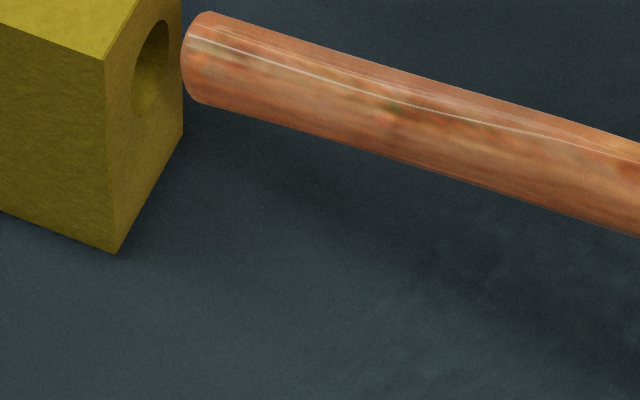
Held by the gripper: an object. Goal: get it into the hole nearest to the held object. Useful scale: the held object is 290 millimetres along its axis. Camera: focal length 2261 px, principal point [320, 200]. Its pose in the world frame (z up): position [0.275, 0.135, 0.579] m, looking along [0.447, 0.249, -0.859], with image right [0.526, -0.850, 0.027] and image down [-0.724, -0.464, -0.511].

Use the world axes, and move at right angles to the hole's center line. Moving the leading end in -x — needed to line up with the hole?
yes
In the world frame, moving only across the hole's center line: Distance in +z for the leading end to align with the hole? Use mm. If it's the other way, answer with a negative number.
-8
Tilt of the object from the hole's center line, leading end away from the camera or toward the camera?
away
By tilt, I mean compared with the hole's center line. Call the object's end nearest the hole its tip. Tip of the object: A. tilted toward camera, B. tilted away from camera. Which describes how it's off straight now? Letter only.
B
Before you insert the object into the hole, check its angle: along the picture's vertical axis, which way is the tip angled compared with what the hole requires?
Down
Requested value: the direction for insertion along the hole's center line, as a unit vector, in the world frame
[-0.15, 0.99, 0.00]
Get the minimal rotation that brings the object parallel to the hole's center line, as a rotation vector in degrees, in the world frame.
[12, 2, 4]
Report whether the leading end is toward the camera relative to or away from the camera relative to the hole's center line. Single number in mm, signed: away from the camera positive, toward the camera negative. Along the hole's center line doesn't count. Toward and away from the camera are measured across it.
-4
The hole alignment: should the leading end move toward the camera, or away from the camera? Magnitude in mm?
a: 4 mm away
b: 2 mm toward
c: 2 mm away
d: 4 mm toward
a
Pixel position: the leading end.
[199, 55]
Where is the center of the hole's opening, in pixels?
[150, 69]
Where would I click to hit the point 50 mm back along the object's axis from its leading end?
[361, 104]
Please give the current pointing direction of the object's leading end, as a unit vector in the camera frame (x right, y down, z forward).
[-0.88, -0.28, 0.38]
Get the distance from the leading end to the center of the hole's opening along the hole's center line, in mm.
13 mm
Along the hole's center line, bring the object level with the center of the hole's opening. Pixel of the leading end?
[156, 40]
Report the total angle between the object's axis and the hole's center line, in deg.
13°
